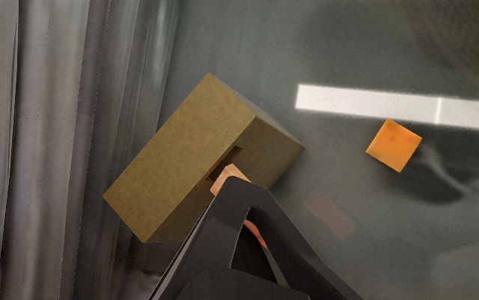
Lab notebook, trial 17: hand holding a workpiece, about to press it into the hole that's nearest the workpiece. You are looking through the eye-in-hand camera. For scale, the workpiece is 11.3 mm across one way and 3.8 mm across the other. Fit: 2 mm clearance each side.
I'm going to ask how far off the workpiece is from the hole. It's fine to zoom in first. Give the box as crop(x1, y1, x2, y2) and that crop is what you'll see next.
crop(170, 130, 270, 230)
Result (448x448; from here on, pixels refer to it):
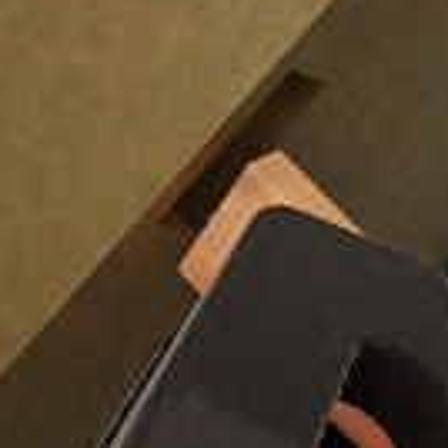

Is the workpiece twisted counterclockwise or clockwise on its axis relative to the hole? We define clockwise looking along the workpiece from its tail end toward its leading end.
counterclockwise

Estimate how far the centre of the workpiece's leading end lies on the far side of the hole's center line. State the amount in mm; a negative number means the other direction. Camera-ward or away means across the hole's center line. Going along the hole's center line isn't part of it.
-1.8

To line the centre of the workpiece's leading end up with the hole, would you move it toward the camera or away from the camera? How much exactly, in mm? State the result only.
away, 1.8 mm

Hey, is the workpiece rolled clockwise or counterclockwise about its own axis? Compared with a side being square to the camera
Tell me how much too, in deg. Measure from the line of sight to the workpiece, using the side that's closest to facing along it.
counterclockwise, 36°

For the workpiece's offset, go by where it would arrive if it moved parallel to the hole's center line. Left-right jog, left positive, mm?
-3.7 mm

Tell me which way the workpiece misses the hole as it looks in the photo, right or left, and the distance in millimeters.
Left, 3.7 millimeters
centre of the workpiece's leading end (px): [228, 210]
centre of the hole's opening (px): [242, 153]
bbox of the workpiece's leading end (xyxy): [177, 150, 279, 269]
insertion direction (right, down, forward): [-0.68, -0.66, 0.34]
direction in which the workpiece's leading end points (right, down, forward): [-0.69, -0.67, 0.28]
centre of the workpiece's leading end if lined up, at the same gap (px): [269, 180]
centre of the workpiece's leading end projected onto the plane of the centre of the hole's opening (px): [201, 182]
